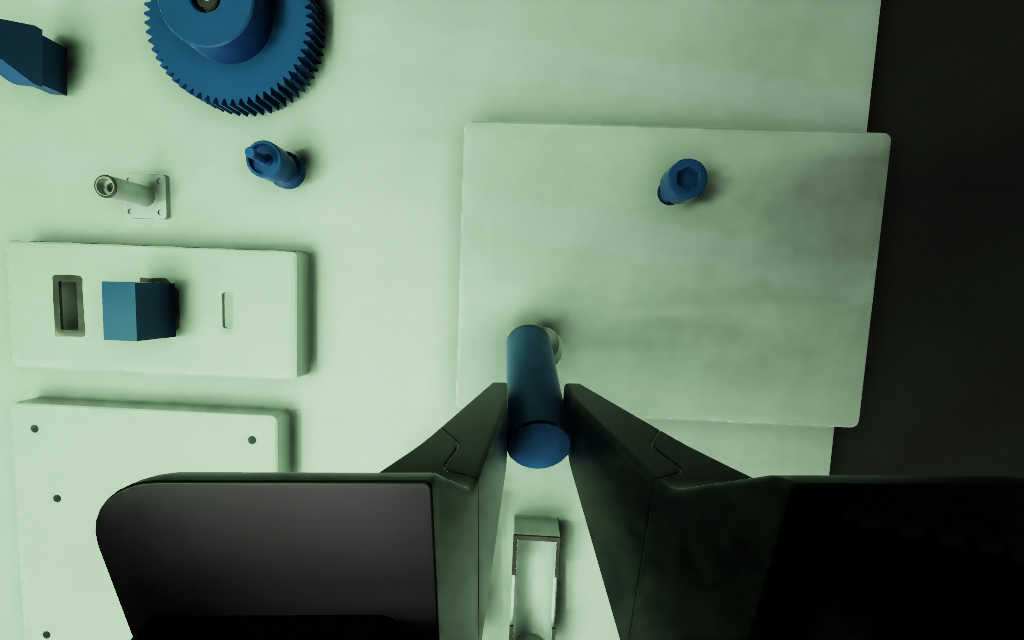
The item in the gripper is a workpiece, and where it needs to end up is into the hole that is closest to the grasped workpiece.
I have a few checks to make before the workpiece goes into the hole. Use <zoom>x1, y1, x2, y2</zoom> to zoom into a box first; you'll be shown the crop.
<zoom>420, 220, 630, 430</zoom>
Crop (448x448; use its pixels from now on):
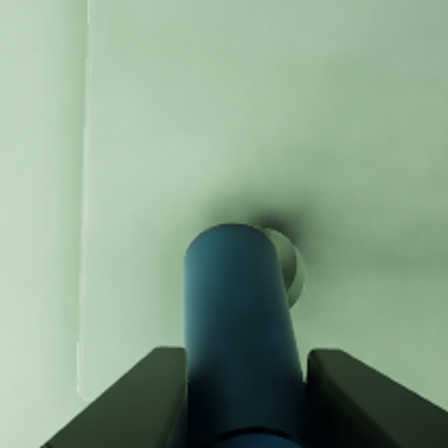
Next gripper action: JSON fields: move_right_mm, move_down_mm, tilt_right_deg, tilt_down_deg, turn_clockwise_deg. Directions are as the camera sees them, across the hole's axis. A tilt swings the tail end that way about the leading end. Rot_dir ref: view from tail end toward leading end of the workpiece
{"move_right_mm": 4.4, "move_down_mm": 2.6, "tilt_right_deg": -2, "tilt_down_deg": -22, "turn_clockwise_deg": 0}
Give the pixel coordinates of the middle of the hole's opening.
(256, 274)
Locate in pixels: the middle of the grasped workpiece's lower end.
(231, 263)
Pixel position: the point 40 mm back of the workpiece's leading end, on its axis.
(248, 426)
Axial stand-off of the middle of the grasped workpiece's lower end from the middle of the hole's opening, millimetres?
Hard to tell from nearly end-on: about 0 to 10 mm. A side view would settle it.
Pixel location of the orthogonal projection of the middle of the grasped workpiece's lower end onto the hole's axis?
(257, 279)
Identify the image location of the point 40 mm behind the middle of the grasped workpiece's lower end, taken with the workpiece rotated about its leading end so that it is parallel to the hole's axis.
(235, 310)
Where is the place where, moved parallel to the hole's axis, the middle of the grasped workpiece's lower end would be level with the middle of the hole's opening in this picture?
(230, 259)
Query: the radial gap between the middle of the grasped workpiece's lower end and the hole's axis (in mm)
5.2 mm
